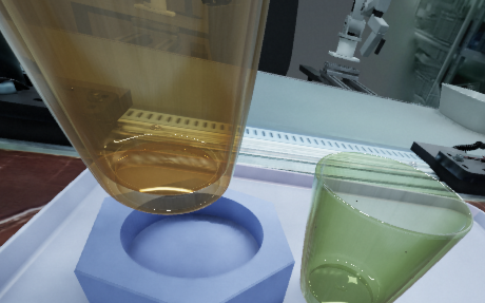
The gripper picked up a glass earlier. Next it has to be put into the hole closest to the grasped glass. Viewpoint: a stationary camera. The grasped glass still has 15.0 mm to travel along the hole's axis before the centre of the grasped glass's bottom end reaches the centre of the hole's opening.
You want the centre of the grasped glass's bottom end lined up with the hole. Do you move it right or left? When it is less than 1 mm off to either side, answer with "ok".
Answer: right
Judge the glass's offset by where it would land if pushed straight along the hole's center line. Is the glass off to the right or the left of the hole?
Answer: It's off to the left.
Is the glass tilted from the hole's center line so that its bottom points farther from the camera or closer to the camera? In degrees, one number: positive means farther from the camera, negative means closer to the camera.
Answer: +7
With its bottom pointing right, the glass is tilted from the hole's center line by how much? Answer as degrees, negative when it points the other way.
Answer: +2
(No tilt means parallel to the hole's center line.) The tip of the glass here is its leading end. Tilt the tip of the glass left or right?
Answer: Left
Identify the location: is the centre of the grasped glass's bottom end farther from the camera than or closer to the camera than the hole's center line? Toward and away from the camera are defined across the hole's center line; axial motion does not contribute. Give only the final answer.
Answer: farther
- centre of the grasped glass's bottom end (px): [170, 177]
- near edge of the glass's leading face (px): [172, 216]
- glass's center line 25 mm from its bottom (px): [163, 131]
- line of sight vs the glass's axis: 54 deg
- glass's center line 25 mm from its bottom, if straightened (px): [165, 128]
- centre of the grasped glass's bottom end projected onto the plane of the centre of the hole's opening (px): [173, 202]
